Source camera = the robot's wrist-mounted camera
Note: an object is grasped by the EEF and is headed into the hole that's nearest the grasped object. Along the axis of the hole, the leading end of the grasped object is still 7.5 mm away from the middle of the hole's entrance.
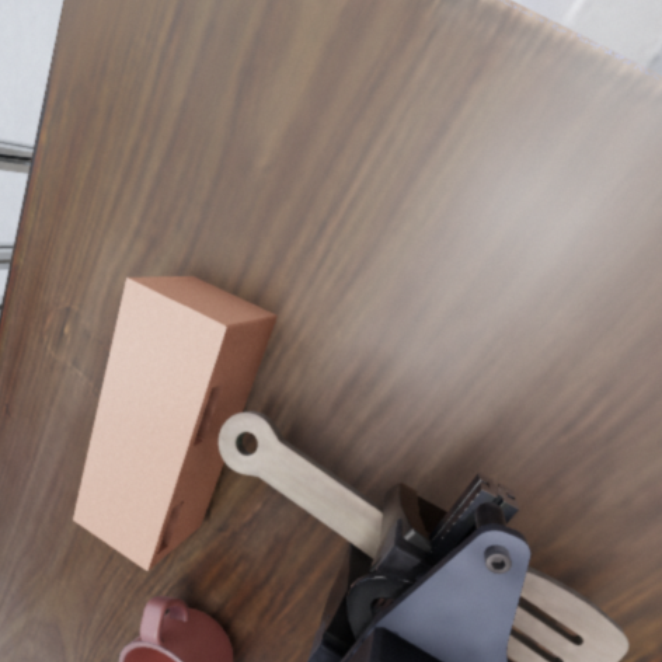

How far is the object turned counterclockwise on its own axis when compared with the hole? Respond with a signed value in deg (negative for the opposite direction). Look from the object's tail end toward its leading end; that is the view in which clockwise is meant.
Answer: -11

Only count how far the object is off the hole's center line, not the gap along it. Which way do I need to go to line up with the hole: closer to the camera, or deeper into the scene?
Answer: Closer to the camera.

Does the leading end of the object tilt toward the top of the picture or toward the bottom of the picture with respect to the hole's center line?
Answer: up

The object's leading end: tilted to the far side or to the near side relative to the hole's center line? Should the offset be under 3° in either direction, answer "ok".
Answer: ok

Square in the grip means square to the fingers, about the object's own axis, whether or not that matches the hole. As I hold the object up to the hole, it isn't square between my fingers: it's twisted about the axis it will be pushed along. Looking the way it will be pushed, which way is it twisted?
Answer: Clockwise

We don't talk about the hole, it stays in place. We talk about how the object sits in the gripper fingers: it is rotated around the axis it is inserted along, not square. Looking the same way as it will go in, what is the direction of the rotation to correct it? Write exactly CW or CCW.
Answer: CCW
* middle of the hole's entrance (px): (207, 415)
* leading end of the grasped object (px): (225, 425)
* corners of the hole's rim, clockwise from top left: (211, 388), (223, 383), (204, 440), (192, 447)
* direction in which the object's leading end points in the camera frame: [-0.79, -0.54, 0.29]
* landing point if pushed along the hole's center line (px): (210, 417)
